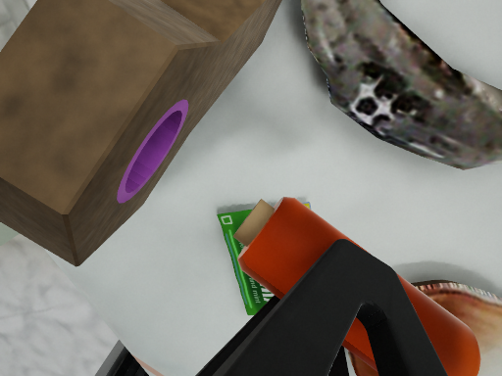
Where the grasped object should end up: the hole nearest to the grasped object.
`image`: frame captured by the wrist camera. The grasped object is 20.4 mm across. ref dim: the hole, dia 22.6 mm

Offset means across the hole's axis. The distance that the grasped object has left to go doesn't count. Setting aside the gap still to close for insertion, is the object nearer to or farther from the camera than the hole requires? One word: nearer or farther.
nearer
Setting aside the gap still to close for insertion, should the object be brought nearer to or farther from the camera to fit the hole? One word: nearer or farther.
farther
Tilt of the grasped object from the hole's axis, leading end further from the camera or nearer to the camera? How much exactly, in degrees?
Further, 5 deg
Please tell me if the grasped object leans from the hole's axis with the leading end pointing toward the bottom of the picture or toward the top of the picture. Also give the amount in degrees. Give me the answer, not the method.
Up, 4 deg
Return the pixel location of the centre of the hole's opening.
(155, 152)
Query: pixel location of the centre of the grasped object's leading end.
(247, 217)
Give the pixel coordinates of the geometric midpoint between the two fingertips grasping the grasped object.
(335, 276)
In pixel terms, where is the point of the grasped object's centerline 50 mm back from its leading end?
(422, 348)
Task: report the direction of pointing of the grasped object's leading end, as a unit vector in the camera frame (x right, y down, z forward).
[-0.80, -0.60, 0.02]
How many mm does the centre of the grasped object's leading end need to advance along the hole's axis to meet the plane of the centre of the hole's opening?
26 mm
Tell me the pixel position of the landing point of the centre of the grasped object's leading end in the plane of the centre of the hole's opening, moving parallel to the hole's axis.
(149, 155)
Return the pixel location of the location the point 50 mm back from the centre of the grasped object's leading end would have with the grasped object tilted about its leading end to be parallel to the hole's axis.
(421, 327)
